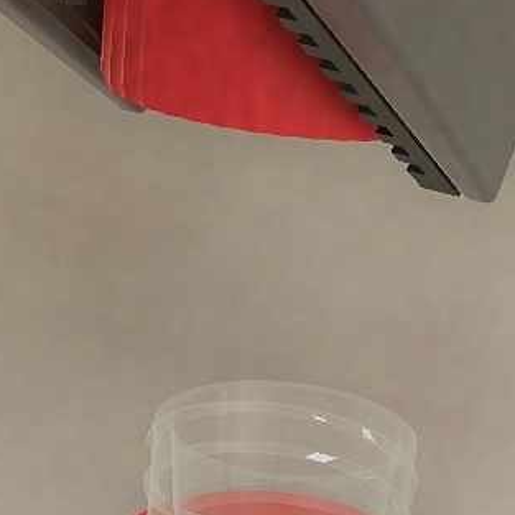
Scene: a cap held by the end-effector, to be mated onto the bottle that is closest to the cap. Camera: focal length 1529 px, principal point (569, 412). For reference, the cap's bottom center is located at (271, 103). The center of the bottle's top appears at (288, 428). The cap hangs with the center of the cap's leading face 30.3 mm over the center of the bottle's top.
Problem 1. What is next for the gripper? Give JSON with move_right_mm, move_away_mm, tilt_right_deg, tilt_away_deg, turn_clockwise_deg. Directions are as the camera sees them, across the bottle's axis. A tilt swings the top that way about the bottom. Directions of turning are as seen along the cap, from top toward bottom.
{"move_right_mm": 4.5, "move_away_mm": -4.3, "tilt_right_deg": 0, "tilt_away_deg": -1, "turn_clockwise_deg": 0}
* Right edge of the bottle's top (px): (418, 440)
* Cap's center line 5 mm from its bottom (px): (277, 48)
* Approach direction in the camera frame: [-0.16, 0.92, 0.35]
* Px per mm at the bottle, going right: 10.5
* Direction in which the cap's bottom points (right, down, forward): [-0.16, 0.93, 0.34]
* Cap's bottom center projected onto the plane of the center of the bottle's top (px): (243, 407)
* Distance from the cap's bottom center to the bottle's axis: 6.2 mm
